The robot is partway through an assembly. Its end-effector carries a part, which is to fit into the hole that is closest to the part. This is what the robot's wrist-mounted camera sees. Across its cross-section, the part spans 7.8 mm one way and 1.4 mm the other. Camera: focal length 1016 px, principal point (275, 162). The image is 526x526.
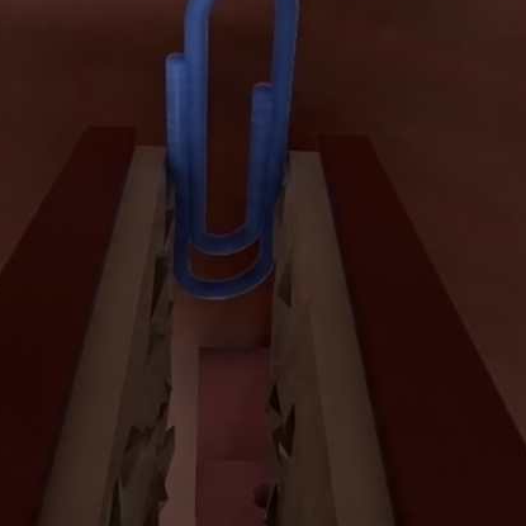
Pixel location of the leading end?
(223, 295)

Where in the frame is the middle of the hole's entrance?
(299, 495)

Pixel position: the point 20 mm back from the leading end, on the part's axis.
(230, 80)

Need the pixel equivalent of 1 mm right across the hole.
10.6

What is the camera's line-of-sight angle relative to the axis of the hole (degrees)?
25.2°

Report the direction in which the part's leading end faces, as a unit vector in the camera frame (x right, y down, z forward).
[-0.06, 0.73, 0.68]

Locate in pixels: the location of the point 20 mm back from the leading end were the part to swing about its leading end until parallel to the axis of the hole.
(235, 97)

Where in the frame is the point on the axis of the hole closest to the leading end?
(335, 317)

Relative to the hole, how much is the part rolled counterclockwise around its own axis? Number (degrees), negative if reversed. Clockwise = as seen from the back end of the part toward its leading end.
12.6

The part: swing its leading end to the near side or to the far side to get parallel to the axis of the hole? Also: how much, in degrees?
far side, 4.1°

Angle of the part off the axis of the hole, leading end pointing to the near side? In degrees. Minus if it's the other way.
4.1

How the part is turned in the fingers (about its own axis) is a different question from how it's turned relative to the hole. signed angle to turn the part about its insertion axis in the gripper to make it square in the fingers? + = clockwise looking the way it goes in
+13.8°

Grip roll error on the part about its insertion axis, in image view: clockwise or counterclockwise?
counterclockwise

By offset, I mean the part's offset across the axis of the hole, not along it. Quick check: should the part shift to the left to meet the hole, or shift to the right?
It should shift to the right.

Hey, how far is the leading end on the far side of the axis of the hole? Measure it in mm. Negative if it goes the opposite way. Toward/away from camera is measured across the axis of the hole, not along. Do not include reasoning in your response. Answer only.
1

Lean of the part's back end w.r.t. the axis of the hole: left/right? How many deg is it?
left, 1.5°

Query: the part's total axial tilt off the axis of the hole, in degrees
4.4°
